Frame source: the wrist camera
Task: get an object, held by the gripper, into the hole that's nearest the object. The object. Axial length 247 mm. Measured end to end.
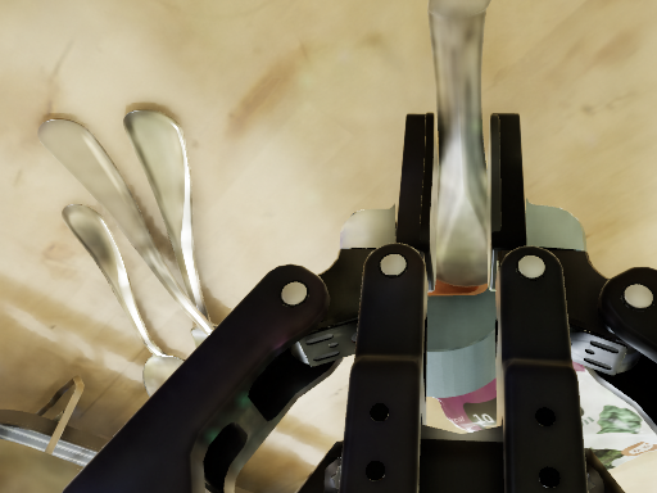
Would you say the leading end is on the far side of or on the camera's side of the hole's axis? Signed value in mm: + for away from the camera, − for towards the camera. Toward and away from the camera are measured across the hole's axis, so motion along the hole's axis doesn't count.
0
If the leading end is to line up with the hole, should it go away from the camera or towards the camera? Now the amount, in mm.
0 mm
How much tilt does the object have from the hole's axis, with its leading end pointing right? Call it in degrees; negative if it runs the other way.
1
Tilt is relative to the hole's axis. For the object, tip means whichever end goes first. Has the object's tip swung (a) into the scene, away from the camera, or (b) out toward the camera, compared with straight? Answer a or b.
a
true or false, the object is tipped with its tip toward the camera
false
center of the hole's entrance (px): (437, 284)
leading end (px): (467, 283)
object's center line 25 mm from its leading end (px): (465, 246)
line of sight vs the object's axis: 27°
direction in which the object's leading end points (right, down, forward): [0.11, 0.53, 0.84]
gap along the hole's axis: 0 mm
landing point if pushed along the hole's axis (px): (467, 283)
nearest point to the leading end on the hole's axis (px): (437, 283)
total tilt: 14°
